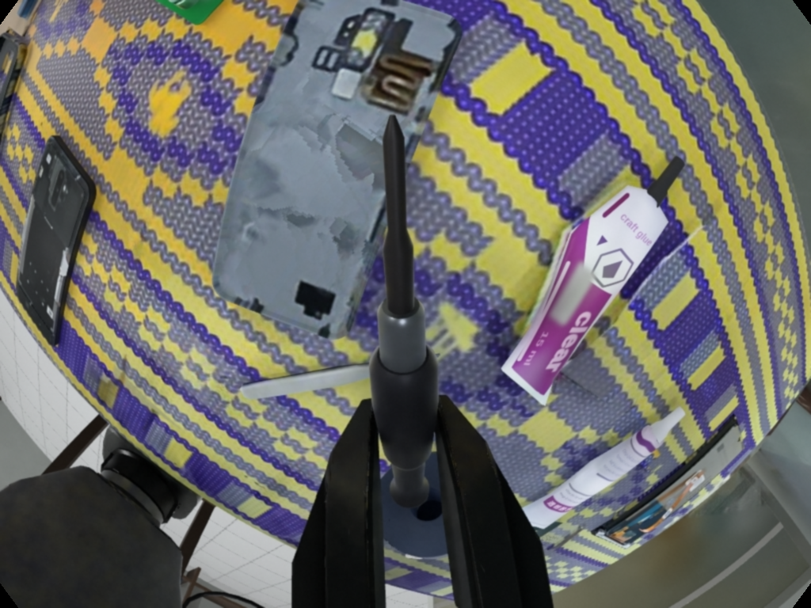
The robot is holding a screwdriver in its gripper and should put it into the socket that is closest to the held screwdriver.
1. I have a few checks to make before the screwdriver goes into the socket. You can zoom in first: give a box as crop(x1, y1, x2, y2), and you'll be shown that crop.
crop(350, 430, 470, 550)
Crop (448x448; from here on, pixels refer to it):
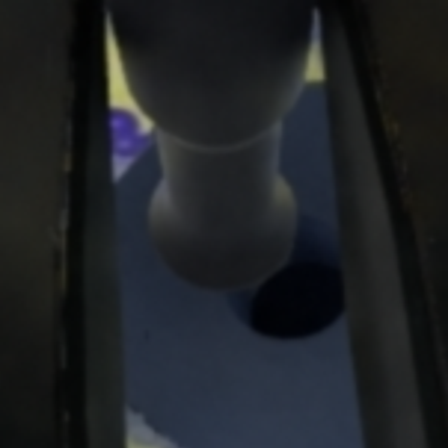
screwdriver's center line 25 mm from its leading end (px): (219, 157)
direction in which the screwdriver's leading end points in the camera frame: [0.02, 0.72, 0.69]
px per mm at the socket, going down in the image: 7.7

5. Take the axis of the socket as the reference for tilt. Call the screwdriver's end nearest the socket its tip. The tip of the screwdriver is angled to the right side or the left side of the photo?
It is angled to the left side.
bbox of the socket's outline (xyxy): [221, 213, 357, 339]
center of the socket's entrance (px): (289, 275)

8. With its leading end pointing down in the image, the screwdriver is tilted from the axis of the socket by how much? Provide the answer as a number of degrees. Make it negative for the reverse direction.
2

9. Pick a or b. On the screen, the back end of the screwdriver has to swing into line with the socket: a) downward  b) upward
a
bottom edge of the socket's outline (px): (290, 339)

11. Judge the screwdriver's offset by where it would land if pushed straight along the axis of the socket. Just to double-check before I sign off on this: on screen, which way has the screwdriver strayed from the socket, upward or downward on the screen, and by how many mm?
Upward, 2 mm

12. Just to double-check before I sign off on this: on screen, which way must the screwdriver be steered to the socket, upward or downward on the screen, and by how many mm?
Downward, 2 mm
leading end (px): (223, 225)
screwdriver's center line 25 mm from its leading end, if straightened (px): (188, 166)
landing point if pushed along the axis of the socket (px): (245, 262)
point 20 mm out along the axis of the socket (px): (274, 243)
